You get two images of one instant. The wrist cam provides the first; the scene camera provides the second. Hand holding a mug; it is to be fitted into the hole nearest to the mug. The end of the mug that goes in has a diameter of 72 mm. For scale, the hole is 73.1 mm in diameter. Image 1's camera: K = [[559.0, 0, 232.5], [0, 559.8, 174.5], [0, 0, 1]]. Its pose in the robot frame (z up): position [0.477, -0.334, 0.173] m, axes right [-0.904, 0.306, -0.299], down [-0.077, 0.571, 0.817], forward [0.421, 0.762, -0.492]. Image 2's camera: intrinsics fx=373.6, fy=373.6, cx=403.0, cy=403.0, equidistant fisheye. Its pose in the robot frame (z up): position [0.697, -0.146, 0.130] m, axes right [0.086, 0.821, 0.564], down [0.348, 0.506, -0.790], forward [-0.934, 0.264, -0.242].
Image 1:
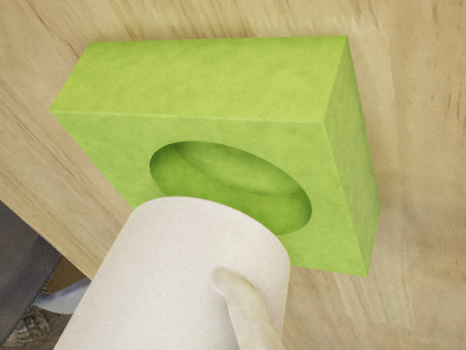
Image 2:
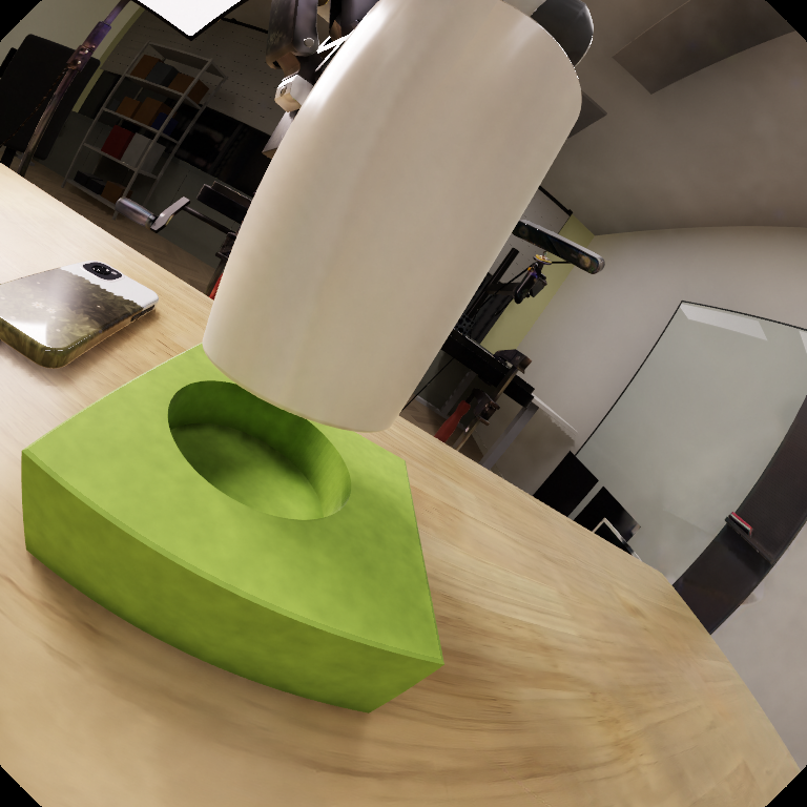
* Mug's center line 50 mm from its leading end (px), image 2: (366, 240)
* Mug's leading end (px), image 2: (298, 379)
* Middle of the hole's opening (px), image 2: (264, 440)
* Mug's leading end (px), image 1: (208, 247)
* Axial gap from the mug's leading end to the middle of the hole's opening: 27 mm
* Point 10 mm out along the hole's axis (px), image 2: (276, 418)
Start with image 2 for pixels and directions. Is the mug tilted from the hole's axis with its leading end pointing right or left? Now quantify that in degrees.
Right, 7 degrees
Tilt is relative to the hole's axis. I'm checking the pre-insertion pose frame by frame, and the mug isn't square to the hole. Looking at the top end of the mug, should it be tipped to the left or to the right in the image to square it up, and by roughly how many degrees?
To the right, about 7°
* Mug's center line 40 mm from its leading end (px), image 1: (177, 338)
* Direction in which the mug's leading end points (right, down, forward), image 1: [0.26, -0.75, 0.61]
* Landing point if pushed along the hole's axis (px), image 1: (228, 192)
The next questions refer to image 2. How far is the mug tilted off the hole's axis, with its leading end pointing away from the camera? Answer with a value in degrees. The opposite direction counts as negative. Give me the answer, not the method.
-5
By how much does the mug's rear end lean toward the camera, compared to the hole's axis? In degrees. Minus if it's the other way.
-5
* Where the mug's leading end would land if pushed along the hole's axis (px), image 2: (263, 440)
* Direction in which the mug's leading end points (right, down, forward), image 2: [-0.46, 0.87, 0.19]
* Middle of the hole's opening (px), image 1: (228, 193)
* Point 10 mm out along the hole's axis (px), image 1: (221, 212)
